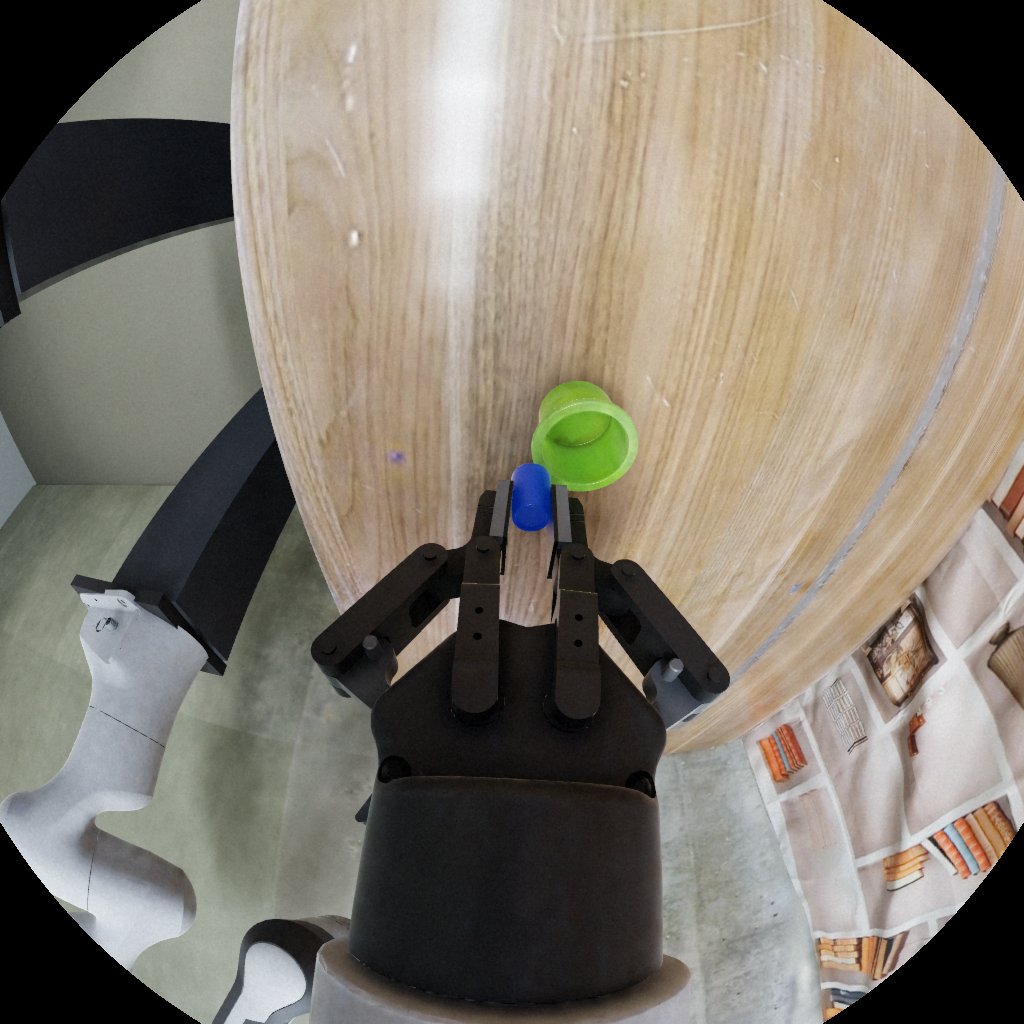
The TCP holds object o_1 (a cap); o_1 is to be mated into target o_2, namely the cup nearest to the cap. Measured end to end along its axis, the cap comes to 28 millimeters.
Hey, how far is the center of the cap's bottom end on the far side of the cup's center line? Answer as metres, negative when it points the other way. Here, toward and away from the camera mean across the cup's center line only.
0.0061
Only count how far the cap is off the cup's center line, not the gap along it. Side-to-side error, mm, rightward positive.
-28.0 mm
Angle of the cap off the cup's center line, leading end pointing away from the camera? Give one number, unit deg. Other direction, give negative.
1.8
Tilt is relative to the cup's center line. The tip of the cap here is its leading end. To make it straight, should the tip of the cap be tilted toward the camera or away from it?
The tip should be tilted 1.8° toward the camera.
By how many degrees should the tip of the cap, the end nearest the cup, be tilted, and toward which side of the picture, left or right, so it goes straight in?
2.9° to the left
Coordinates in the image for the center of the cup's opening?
(586, 450)
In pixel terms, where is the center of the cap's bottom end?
(531, 478)
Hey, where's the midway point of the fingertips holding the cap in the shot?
(530, 508)
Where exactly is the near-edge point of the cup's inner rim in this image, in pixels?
(581, 412)
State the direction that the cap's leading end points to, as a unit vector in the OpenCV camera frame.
[0.04, -0.66, 0.75]
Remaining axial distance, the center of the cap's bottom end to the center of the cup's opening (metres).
0.0066 m
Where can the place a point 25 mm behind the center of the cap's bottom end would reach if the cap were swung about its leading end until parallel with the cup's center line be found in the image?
(534, 515)
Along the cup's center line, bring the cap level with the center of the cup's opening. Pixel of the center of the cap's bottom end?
(530, 470)
